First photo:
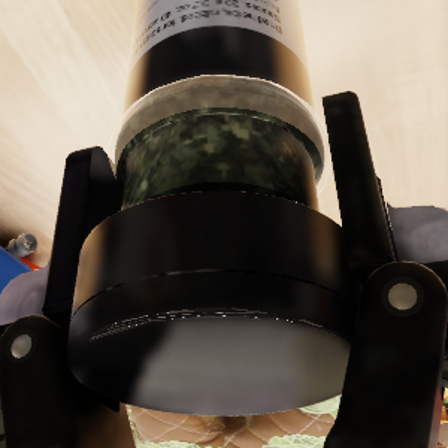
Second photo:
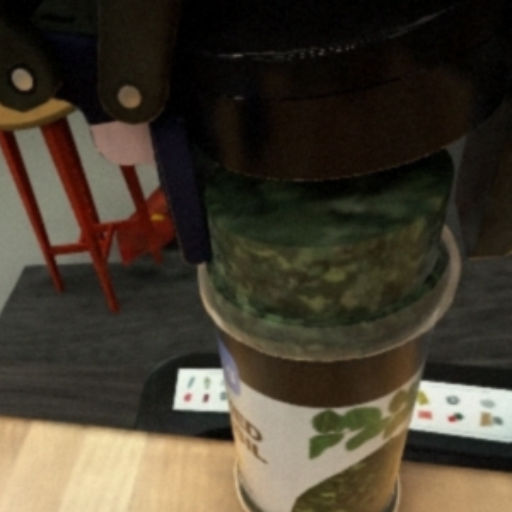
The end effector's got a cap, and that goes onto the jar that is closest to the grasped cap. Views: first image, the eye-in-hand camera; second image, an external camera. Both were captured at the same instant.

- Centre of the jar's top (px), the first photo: (220, 245)
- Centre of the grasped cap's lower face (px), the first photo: (218, 269)
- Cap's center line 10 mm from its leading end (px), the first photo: (218, 320)
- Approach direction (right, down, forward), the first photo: [0.01, -0.79, 0.61]
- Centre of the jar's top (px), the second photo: (318, 176)
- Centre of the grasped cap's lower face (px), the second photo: (332, 97)
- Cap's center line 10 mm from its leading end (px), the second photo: (333, 39)
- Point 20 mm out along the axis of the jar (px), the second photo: (320, 66)
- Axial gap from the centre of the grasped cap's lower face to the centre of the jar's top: 11 mm
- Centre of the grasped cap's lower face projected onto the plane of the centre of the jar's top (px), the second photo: (330, 151)
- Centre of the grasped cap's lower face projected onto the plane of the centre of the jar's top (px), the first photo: (217, 221)

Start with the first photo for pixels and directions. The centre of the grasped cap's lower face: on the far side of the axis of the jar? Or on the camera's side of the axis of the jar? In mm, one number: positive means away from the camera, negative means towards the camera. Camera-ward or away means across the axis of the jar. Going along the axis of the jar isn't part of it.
-9

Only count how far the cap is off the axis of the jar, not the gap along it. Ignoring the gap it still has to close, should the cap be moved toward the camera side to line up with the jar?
No

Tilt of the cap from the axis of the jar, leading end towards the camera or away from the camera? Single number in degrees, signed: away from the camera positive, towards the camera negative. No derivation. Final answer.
-3

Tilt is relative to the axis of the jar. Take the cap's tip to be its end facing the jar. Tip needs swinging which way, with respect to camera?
Away from the camera.

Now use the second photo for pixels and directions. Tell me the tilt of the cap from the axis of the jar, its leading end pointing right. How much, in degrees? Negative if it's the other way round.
1
